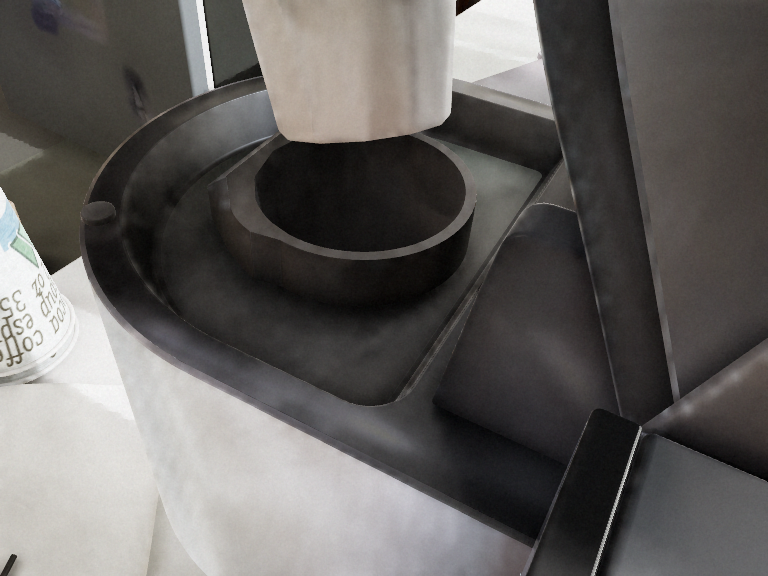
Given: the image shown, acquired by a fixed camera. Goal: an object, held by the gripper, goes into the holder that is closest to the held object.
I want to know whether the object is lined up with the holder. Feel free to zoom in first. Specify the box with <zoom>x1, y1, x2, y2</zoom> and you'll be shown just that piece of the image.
<zoom>210, 0, 570, 360</zoom>
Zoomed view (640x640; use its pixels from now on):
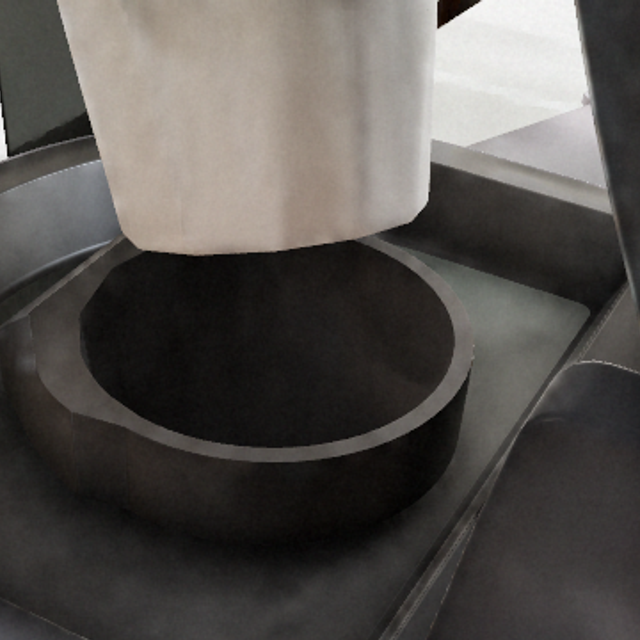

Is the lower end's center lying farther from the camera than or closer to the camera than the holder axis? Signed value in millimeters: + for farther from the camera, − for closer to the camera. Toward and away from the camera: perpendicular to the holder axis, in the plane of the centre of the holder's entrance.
9

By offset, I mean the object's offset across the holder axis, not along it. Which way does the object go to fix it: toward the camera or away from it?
Toward the camera, 9 mm.

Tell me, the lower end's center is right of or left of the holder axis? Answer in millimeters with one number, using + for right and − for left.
1

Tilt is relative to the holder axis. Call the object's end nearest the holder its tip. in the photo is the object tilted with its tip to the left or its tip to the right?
right

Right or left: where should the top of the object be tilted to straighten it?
right

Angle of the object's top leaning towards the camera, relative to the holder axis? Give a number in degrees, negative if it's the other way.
-20
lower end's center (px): (275, 223)
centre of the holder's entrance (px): (267, 326)
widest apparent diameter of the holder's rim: 372 px
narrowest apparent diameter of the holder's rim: 213 px
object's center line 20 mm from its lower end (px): (257, 51)
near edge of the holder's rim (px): (263, 446)
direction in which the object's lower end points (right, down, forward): [0.09, 0.91, 0.39]
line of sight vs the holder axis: 56°
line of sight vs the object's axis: 80°
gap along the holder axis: 9 mm
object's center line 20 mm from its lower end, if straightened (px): (281, 64)
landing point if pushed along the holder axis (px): (273, 287)
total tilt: 21°
